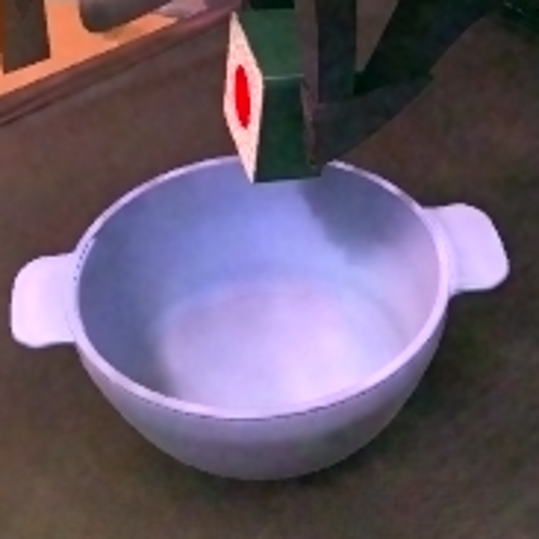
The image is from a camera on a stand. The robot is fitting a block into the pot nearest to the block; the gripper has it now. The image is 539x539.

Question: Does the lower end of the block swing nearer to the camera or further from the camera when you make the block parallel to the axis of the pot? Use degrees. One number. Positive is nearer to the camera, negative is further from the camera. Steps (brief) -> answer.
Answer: Lower end at [270, 146]
30 mm back along its center line: [281, 62]
If it were straight, that would be at [264, 60]
The difference has a component of 2.2 px nearer to the camera
At about 1.87 px/mm, that's 2.2 / 1.87 = 1.2 mm
Its top leans asin(1.2 / 30) = 2° that way, so its lower end points further from the camera
=> 2
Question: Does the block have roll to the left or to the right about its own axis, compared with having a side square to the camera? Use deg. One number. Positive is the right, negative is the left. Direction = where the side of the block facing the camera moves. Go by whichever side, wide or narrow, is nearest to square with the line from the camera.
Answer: 19
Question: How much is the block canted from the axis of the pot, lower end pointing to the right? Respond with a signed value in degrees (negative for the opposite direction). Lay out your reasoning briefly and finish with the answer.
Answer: Lower end at [270, 146]
30 mm back along its center line: [281, 62]
If it were straight, that would be at [264, 60]
The difference has a component of 16.6 px to the right
At about 3.51 px/mm, that's 16.6 / 3.51 = 4.7 mm
Its top leans asin(4.7 / 30) = 9° that way, so its lower end points to the left
=> -9
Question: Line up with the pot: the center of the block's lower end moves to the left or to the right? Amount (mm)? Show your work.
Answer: Lower end at [270, 146], pot at [255, 268]
Gap along the axis ≈ 34.2 mm
Pushed straight in, it lands at [277, 232]
Its miss has a component of 25.0 px to the right
Scale that way ≈ 3.12 px/mm
Offset = 25.0 / 3.12 = 8.0 mm
=> 8.0 mm left
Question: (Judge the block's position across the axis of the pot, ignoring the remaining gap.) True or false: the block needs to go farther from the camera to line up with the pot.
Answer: False
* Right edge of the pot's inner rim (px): [437, 252]
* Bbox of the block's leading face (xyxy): [223, 108, 320, 187]
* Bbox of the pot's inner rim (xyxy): [75, 159, 439, 406]
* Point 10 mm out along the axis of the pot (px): [253, 244]
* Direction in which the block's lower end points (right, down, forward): [-0.10, 0.70, 0.70]
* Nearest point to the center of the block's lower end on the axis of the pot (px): [247, 182]
